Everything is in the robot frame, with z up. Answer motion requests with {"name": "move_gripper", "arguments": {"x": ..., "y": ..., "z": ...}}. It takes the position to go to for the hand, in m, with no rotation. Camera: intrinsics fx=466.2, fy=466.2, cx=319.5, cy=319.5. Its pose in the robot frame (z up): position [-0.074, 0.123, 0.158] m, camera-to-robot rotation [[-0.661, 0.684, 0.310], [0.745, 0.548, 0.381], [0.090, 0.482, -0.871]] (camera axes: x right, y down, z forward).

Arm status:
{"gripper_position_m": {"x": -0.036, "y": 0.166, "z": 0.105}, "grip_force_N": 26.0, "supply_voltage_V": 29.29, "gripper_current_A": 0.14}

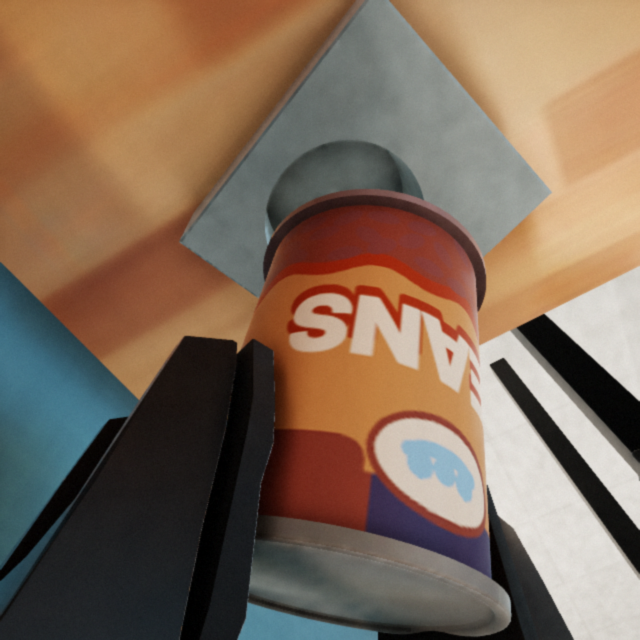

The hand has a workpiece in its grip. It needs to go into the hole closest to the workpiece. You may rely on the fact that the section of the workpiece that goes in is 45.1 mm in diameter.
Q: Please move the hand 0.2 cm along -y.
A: {"name": "move_gripper", "arguments": {"x": -0.036, "y": 0.164, "z": 0.105}}
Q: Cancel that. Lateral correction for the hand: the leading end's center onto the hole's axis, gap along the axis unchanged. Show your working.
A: Now at {"x": -0.036, "y": 0.166, "z": 0.105}
Move by {"x": 0.000, "y": 0.001, "z": 0.000}
x: -0.036 + 0.000 = -0.036
y: 0.166 + 0.001 = 0.167
z: 0.105 + 0.000 = 0.105
Answer: {"name": "move_gripper", "arguments": {"x": -0.036, "y": 0.167, "z": 0.105}}
